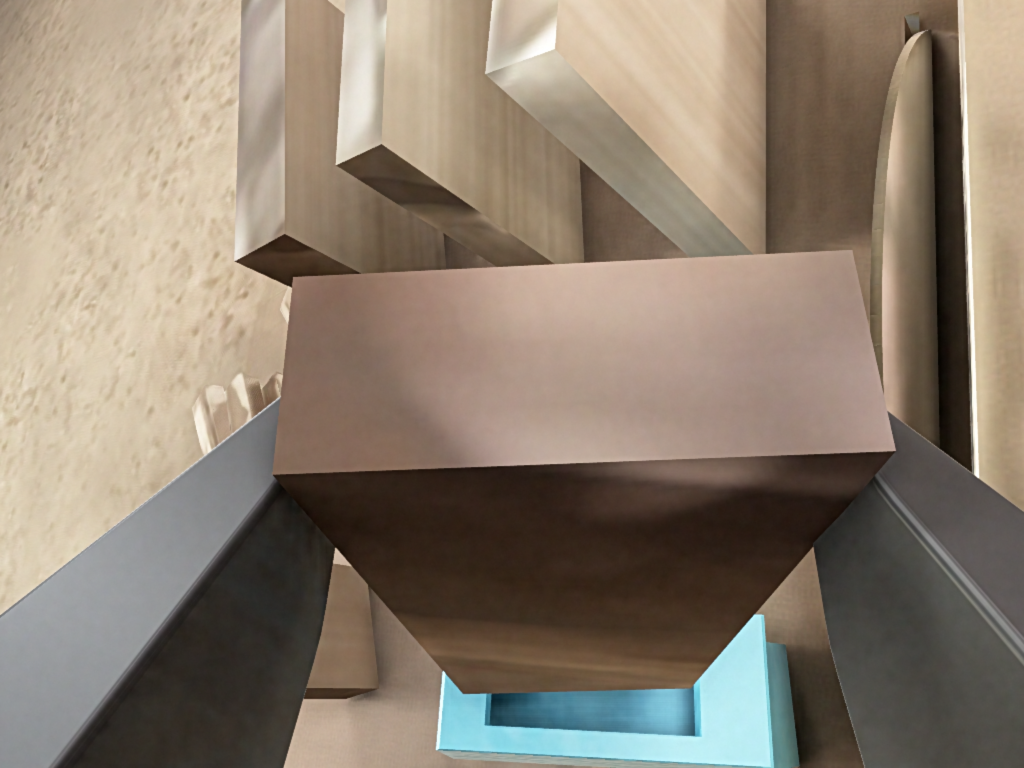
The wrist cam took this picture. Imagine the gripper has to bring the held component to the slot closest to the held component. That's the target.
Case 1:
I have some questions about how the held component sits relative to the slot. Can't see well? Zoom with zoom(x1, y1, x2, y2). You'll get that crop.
zoom(300, 228, 840, 768)
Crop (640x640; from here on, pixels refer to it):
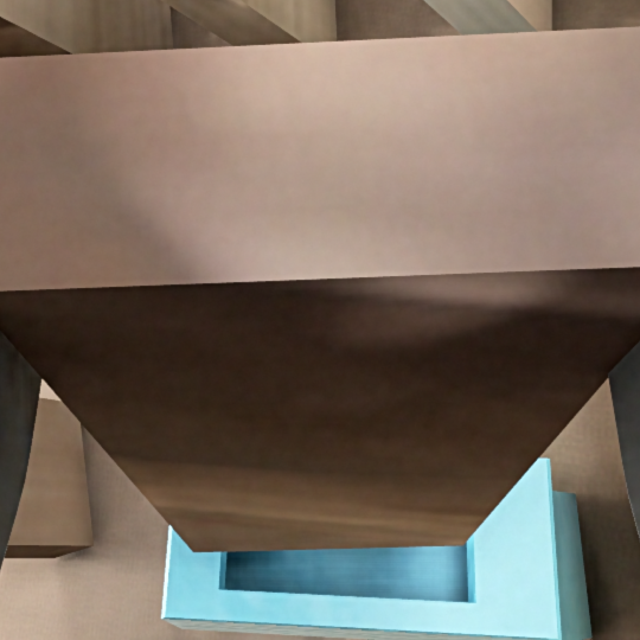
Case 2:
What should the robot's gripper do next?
Roll the held component 4° clockwise, as seen from its rear end. Shift the held component 3.5 mm to the right and 5.1 mm toward the bottom of the picture. Then push it straight in.
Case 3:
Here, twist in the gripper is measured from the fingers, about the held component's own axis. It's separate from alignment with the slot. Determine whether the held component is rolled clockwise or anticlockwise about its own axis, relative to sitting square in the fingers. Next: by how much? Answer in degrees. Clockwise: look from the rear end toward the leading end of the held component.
3° anticlockwise
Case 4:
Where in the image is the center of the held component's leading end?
x=325, y=496
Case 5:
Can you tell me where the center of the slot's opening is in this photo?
x=346, y=543
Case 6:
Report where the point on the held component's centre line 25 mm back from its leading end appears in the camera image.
x=324, y=464
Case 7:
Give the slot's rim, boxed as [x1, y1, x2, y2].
[218, 487, 476, 603]
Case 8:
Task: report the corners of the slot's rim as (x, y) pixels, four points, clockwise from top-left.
x=225, y=487, x=472, y=498, x=476, y=603, x=218, y=589
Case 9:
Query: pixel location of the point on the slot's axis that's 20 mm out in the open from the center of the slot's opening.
x=348, y=525
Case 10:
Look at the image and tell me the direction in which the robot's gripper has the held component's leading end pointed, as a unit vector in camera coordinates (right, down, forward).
[0.06, 0.44, 0.90]
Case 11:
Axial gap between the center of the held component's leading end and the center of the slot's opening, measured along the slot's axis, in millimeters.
Unclear from nearly end-on: probably 8 to 29 mm. A look from the side would settle it.
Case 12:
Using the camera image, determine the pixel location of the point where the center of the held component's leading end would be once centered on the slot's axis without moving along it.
x=348, y=529
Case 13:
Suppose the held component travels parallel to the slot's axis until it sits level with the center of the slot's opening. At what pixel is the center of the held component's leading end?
x=325, y=512
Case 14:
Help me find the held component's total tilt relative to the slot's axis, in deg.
0
